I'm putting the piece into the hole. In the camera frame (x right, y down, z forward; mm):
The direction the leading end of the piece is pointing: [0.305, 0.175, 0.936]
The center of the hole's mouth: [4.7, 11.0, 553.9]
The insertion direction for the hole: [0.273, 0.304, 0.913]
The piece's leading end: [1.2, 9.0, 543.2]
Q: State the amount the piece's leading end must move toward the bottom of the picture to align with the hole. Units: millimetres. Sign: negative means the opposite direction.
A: -2
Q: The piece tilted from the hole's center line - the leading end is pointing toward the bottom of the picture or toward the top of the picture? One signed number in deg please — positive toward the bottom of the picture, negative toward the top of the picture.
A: -7
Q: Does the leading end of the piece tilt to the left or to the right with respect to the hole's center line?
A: right
